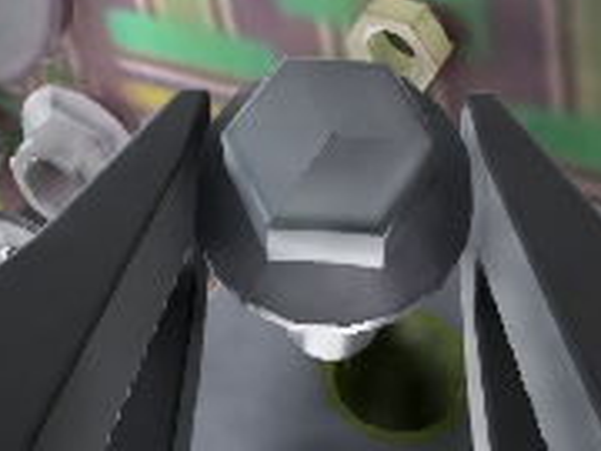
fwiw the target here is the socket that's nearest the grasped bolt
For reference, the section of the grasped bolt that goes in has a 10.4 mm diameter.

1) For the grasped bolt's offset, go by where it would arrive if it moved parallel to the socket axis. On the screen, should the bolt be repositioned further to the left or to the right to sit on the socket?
It should be repositioned further to the right.
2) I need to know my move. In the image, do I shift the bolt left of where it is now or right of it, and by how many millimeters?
Right of it, 7.0 mm
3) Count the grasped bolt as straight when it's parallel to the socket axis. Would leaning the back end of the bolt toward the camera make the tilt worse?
Yes
